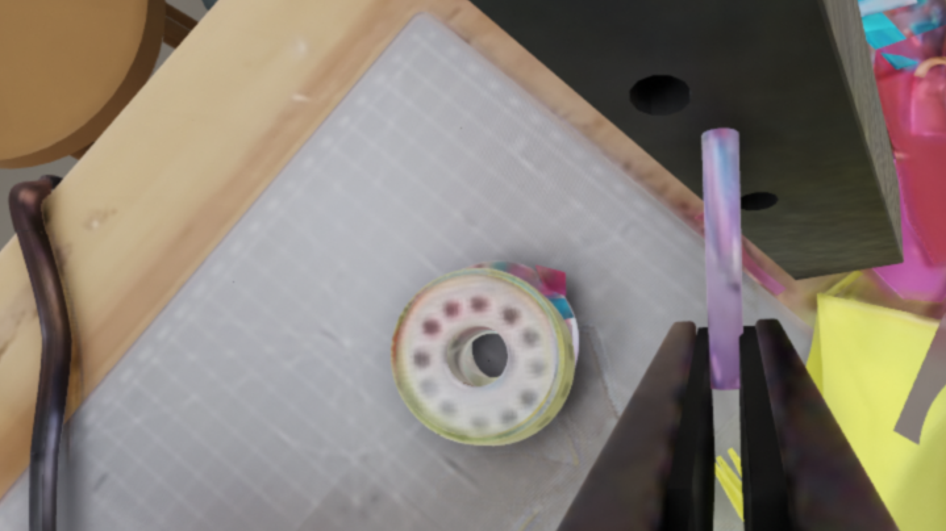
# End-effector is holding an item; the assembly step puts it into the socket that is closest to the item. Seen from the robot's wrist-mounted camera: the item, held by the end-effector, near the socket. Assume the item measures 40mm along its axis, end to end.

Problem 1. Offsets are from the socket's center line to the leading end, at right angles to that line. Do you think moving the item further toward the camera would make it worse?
No
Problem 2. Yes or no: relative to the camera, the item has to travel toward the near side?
Yes
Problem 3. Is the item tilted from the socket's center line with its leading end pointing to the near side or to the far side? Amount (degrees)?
near side, 11 degrees
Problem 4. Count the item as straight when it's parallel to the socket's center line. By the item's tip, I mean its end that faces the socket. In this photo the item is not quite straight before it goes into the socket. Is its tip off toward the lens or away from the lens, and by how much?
Toward the lens, 11°
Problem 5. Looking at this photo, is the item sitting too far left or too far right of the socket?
It's sitting too far right.
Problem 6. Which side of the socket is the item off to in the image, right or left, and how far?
Right, 8.9 mm
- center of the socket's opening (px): (660, 96)
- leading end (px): (720, 133)
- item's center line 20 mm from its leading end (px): (723, 263)
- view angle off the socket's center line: 56 degrees
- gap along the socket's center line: 3.3 mm
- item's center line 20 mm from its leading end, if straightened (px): (725, 258)
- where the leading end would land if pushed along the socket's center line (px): (719, 113)
